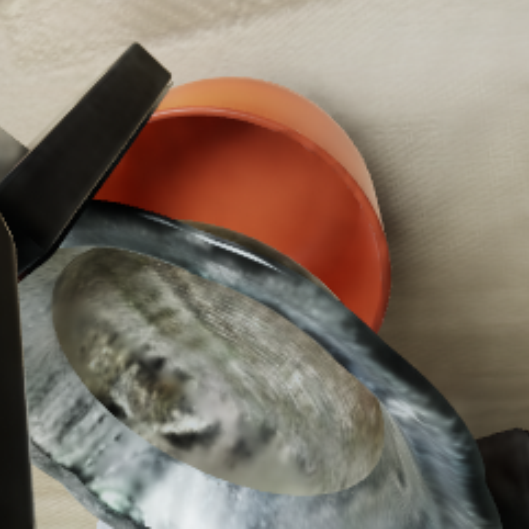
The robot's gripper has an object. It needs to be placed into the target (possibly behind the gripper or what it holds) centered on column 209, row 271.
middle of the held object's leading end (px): (233, 308)
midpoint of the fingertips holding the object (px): (319, 244)
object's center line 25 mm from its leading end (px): (178, 422)
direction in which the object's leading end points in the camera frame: [0.41, -0.51, 0.75]
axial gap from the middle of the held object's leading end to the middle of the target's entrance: 14 mm
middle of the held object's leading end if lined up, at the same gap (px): (195, 309)
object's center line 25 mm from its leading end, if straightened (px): (206, 405)
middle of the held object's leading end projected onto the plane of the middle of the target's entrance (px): (243, 270)

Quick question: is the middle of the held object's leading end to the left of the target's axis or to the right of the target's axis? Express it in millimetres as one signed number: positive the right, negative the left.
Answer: +7

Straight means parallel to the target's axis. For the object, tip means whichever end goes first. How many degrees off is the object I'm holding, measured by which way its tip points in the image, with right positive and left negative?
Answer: 8°

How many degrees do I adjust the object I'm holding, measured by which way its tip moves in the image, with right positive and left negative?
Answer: -8°

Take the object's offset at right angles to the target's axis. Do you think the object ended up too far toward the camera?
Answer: Yes

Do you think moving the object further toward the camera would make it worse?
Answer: Yes

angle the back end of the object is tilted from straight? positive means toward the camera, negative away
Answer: -15°

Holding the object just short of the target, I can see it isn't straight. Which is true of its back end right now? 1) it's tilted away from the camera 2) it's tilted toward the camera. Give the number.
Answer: 1
